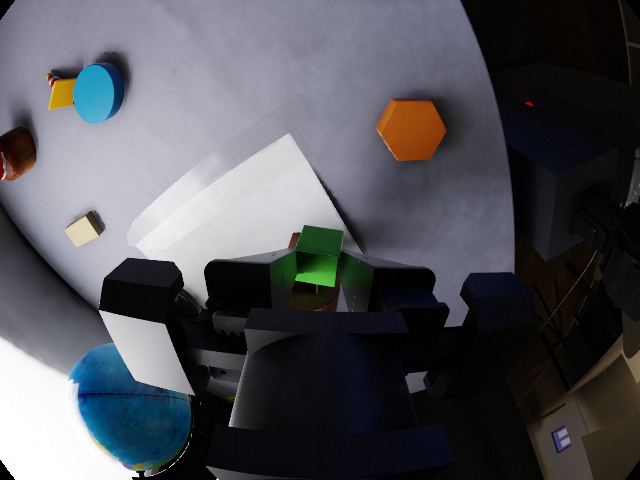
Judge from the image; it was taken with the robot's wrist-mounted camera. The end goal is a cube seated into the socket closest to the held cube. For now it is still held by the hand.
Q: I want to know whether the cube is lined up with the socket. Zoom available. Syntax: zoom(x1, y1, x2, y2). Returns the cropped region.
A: zoom(230, 200, 360, 330)
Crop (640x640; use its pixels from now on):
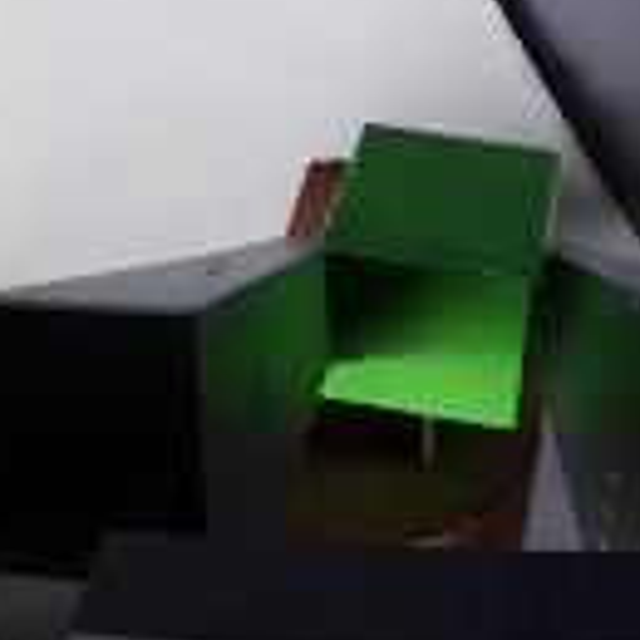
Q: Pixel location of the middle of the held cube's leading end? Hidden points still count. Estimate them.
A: (434, 344)
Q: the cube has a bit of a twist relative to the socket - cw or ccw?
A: cw
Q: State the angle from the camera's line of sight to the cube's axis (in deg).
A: 44
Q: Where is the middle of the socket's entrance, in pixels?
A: (331, 383)
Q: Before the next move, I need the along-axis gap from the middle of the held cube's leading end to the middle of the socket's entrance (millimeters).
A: 12.4
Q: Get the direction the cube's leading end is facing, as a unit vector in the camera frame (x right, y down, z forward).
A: [-0.05, 0.77, 0.63]
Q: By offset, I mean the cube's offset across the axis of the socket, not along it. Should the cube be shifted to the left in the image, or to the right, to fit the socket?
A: It should be shifted to the left.
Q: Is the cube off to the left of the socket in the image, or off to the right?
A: It's off to the right.
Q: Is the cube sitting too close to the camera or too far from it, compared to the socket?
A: Too close
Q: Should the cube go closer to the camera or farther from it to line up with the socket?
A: Farther
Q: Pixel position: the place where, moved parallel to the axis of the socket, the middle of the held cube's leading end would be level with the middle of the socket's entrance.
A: (430, 406)
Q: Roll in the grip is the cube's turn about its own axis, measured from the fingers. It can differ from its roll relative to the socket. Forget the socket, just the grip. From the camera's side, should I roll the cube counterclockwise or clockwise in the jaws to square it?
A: counterclockwise
